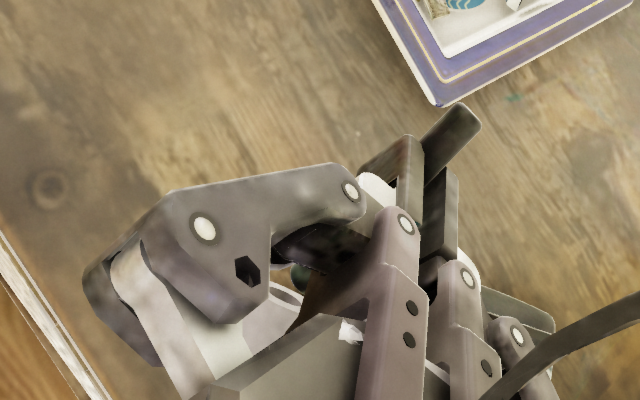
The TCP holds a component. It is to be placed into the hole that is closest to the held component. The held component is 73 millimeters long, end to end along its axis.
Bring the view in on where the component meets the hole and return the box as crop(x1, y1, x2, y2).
crop(230, 240, 330, 340)
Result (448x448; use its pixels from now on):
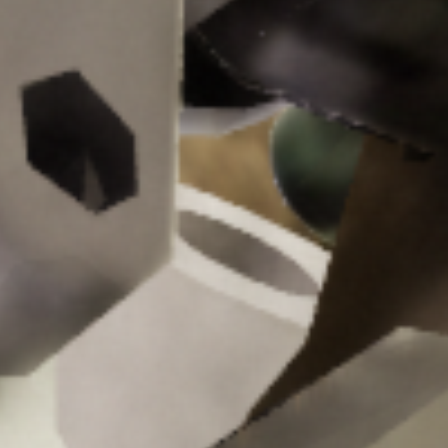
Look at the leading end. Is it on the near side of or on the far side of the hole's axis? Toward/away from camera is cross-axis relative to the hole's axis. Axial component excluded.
near side
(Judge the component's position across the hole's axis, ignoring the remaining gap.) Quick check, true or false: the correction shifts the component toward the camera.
False
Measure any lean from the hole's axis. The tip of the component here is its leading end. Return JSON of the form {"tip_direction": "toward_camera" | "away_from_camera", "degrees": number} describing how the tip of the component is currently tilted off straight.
{"tip_direction": "away_from_camera", "degrees": 12}
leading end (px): (309, 195)
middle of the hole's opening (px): (242, 252)
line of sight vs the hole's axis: 78°
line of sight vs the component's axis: 69°
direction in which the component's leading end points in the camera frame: [-0.67, 0.69, 0.27]
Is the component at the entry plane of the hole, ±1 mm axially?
no
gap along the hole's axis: 6.0 mm
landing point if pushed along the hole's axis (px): (271, 274)
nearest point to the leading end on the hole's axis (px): (278, 173)
